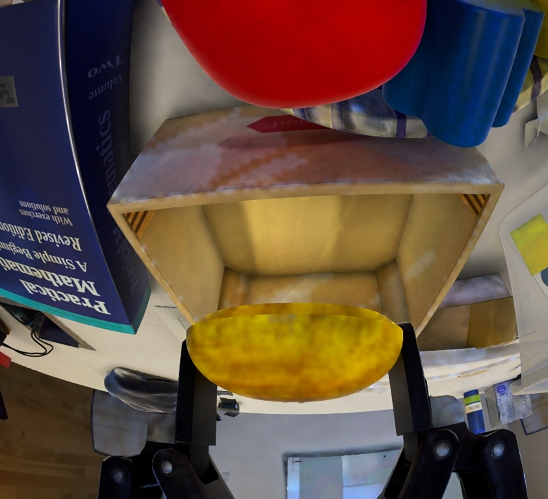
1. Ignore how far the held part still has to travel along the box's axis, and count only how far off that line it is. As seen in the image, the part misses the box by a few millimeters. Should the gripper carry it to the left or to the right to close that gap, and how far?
To the right, 6 mm

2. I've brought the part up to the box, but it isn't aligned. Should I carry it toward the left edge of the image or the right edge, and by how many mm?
The right edge, 6 mm

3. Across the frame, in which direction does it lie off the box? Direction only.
left

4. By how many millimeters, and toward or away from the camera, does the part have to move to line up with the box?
24 mm away from the camera.

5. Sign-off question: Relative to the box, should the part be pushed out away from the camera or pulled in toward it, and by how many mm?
Out away from the camera, 24 mm

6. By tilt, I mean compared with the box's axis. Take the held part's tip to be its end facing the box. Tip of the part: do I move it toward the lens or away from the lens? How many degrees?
Away from the lens, 11°
